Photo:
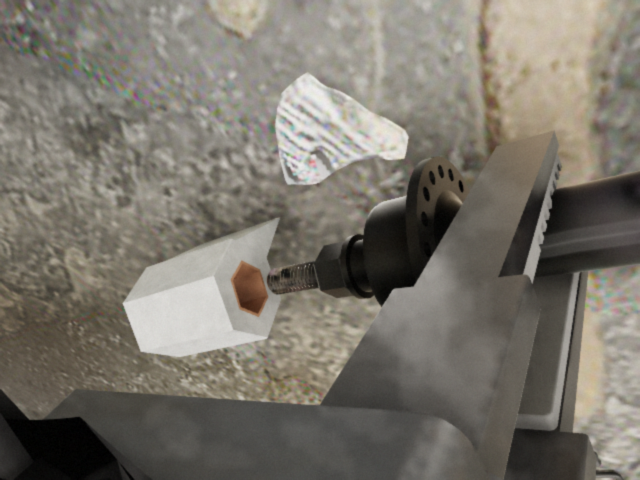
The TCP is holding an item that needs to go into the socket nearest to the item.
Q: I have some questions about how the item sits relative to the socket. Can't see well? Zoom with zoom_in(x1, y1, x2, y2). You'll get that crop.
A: zoom_in(190, 190, 420, 420)
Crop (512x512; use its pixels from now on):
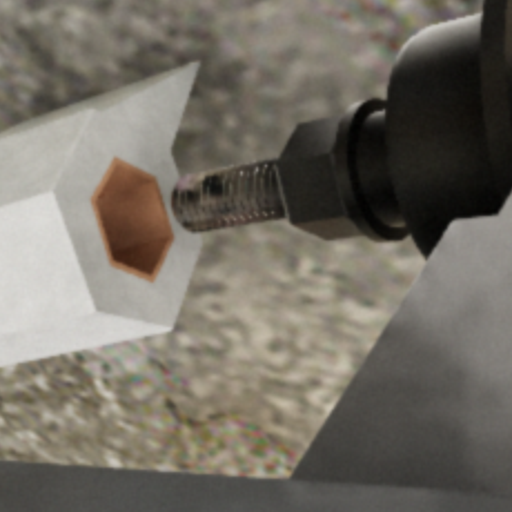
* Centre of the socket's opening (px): (134, 219)
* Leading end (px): (186, 204)
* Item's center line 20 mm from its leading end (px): (313, 182)
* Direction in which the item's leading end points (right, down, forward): [-0.80, 0.18, 0.57]
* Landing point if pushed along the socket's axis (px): (148, 215)
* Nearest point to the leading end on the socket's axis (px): (173, 208)
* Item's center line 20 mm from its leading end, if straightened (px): (320, 167)
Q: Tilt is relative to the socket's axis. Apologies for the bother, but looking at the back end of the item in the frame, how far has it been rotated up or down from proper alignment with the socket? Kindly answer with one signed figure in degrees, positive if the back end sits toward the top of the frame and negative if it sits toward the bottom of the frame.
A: -4°
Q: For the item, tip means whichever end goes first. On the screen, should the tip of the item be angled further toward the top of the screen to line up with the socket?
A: No
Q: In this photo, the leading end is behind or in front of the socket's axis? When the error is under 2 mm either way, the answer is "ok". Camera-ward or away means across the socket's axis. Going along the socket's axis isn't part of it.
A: Behind
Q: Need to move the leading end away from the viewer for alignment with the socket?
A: No
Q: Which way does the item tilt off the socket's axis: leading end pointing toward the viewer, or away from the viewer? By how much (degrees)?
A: 7 degrees away
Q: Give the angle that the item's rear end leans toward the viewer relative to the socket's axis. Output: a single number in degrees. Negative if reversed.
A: 7
